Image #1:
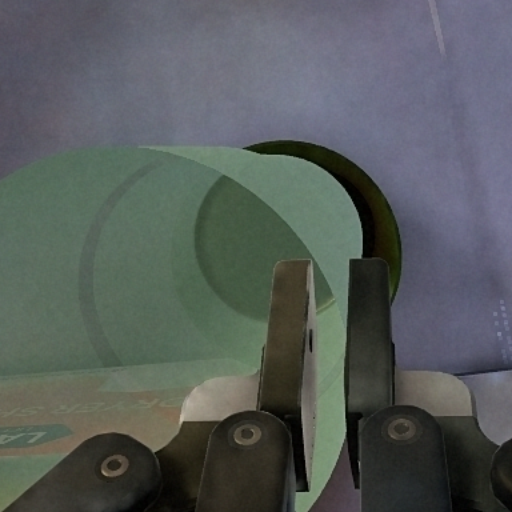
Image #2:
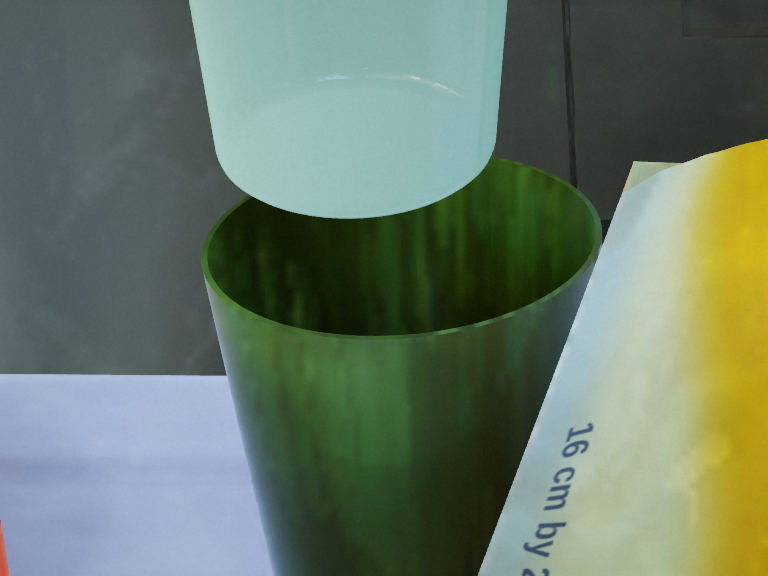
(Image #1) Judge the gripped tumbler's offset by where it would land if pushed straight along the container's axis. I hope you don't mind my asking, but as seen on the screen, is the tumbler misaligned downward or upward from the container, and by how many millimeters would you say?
Upward, 7.6 mm
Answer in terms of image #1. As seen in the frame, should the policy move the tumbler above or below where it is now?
Below
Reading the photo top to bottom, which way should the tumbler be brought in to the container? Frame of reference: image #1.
Toward the bottom
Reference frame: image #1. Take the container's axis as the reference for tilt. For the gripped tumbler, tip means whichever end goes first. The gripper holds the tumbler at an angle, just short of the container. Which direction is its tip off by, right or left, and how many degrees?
Right, 4 degrees
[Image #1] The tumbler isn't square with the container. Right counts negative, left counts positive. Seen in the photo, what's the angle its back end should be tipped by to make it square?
-4°
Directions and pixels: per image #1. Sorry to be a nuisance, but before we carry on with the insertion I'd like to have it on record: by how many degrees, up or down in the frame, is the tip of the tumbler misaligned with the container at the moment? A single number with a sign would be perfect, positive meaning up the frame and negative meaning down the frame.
+5°
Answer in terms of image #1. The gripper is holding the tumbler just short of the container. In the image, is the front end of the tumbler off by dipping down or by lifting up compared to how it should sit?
up
